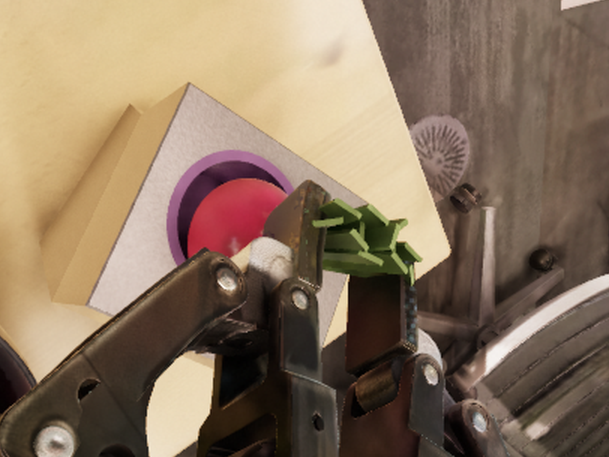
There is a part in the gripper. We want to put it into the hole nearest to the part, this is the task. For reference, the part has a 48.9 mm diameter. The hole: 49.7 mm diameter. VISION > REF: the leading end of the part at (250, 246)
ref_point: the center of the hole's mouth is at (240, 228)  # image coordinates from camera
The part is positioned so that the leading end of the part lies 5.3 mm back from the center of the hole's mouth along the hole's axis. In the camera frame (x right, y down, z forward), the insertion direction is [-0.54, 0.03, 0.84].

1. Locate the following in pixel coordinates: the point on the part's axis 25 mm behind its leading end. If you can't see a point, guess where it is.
(285, 243)
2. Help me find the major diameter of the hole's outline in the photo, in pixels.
135 px
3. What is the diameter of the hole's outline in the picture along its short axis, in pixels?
118 px
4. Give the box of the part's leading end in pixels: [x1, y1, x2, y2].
[186, 179, 307, 313]
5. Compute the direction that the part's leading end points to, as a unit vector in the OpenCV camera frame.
[-0.51, 0.01, 0.86]
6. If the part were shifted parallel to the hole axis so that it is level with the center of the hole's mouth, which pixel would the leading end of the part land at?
(243, 247)
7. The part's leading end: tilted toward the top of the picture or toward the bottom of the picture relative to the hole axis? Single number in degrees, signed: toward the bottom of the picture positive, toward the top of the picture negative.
-1
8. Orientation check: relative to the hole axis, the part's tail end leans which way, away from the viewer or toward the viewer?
Toward
